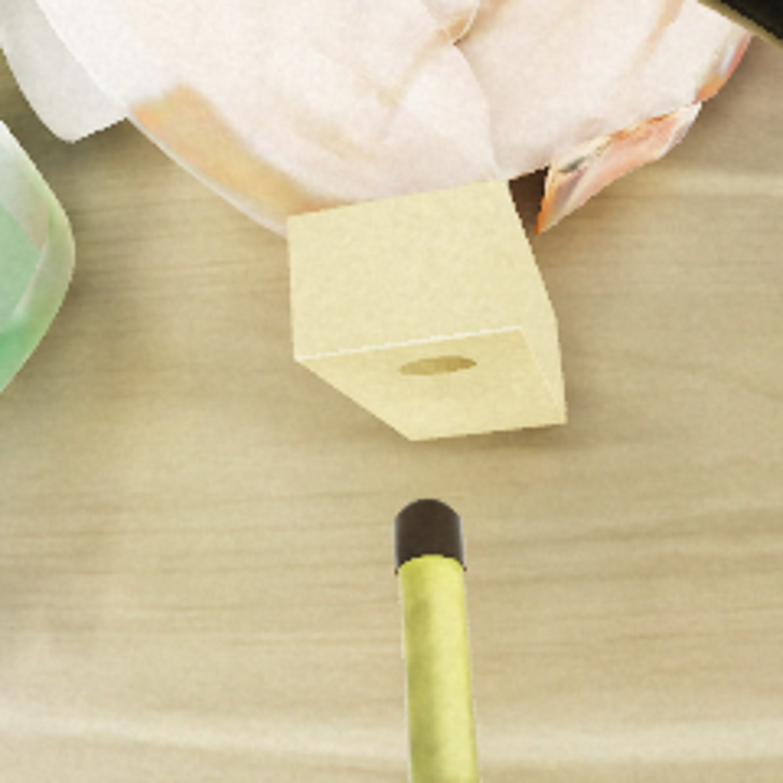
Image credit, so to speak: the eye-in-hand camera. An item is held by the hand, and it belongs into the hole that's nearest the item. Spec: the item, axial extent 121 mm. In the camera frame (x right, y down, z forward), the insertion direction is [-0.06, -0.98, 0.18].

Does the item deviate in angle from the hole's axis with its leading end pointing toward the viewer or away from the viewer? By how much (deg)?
away, 24°
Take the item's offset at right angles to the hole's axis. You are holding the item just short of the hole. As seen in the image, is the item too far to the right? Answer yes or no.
No
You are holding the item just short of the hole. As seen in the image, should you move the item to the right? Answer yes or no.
Yes
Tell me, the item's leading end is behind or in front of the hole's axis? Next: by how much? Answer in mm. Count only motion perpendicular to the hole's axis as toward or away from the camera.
Hard to tell from this view: somewhere between 2.0 mm in front and 8.0 mm behind. I'd look again from closer, or from another side.
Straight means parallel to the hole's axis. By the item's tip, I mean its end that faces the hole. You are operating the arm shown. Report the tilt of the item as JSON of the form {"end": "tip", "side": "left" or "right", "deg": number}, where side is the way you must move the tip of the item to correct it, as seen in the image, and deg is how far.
{"end": "tip", "side": "left", "deg": 2}
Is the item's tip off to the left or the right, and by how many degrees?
The right, 2°
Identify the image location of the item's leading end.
(425, 508)
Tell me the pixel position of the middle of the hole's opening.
(436, 366)
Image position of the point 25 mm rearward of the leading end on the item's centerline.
(427, 625)
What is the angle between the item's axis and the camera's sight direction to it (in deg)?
59°
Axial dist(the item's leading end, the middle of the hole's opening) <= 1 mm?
no
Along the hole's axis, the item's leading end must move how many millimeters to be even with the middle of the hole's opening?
27.6 mm
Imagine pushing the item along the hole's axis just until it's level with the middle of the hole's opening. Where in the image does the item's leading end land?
(415, 371)
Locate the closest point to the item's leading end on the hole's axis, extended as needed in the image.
(447, 505)
